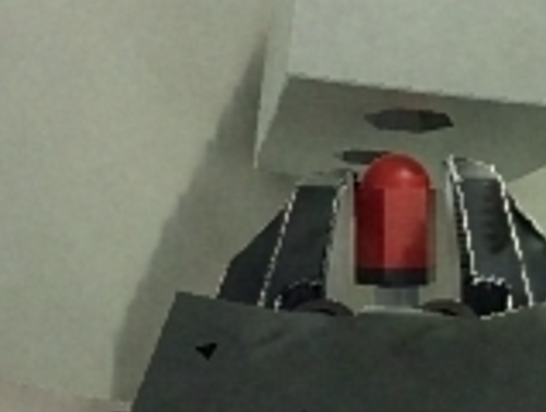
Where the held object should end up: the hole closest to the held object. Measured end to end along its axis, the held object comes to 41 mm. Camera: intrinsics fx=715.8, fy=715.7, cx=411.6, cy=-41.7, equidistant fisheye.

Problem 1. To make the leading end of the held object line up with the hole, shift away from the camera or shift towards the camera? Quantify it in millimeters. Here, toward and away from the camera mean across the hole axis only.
Unclear from this view: somewhere between 1.0 mm away and 12.0 mm away. A closer look or another angle would help.
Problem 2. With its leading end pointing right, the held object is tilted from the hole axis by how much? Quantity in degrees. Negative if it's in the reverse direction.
-3
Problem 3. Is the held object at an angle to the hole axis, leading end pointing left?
Yes
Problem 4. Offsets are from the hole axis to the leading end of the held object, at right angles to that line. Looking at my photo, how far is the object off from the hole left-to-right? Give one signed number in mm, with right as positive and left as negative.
-2.4 mm
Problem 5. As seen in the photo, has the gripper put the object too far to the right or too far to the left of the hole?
It has put it too far to the left.
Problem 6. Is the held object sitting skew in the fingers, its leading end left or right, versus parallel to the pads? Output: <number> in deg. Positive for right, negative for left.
0
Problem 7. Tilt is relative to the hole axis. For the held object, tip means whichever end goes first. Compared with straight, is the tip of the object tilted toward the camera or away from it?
The tip is tilted 8° toward the camera.
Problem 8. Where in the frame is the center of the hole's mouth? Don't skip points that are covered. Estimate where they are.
(409, 121)
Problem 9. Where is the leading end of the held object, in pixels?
(395, 153)
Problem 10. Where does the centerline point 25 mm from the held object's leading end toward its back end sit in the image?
(396, 283)
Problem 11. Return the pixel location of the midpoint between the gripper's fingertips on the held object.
(395, 166)
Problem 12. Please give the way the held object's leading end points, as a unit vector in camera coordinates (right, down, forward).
[-0.01, -0.94, 0.34]
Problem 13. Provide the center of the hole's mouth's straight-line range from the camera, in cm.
14.3 cm
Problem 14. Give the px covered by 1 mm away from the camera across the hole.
1.3
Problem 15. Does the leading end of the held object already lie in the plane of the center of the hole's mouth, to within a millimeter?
No
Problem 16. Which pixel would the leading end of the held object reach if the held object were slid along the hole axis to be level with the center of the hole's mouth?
(397, 116)
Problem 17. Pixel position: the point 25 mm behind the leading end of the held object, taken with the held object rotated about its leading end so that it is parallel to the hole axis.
(390, 283)
